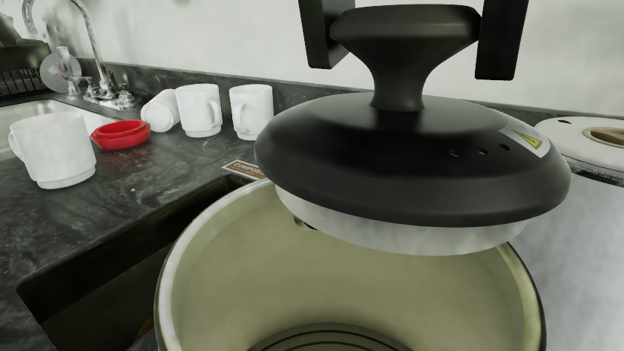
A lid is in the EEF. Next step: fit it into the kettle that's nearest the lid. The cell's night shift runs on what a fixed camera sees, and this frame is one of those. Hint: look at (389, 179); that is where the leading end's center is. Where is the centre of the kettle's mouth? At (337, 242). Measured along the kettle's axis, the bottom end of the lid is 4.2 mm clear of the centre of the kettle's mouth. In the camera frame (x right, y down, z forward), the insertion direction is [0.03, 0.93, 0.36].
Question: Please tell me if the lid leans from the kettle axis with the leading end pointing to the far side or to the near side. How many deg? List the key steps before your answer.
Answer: If it were straight, the lid would be seen about 61° from end-on
It's seen about 65° from end-on
Its rear end leans 65 - 61 = 4° to the far side, so its leading end points to the near side
Final answer: 4° to the near side
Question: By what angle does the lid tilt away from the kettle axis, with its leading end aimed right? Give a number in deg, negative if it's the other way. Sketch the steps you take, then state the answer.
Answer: Leading end at (389, 179)
30 mm back along its center line: (398, 79)
If it were straight, that would be at (397, 80)
The difference has a component of 2.0 px right
At about 3.86 px/mm, that's 2.0 / 3.86 = 0.5 mm
Its rear end leans asin(0.5 / 30) = 1° that way, so its leading end points left
Final answer: -1
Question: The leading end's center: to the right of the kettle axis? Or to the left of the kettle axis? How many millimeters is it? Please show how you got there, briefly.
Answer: Leading end at (389, 179), kettle at (337, 242)
Gap along the axis ≈ 4.2 mm
Pushed straight in, it lands at (388, 191)
Its miss has a component of 48.1 px right
Scale that way ≈ 3.73 px/mm
Offset = 48.1 / 3.73 = 12.9 mm
Final answer: 12.9 mm right
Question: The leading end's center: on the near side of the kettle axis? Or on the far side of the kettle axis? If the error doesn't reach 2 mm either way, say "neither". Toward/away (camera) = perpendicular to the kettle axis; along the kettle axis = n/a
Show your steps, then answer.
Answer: Leading end at (389, 179), kettle at (337, 242)
Gap along the axis ≈ 4.2 mm
Pushed straight in, it lands at (388, 191)
Its miss has a component of 54.3 px to the far side
Scale that way ≈ 2.15 px/mm
Offset = 54.3 / 2.15 = 25.3 mm
Final answer: far side
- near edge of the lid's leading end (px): (398, 255)
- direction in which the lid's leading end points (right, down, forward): [0.00, 0.95, 0.31]
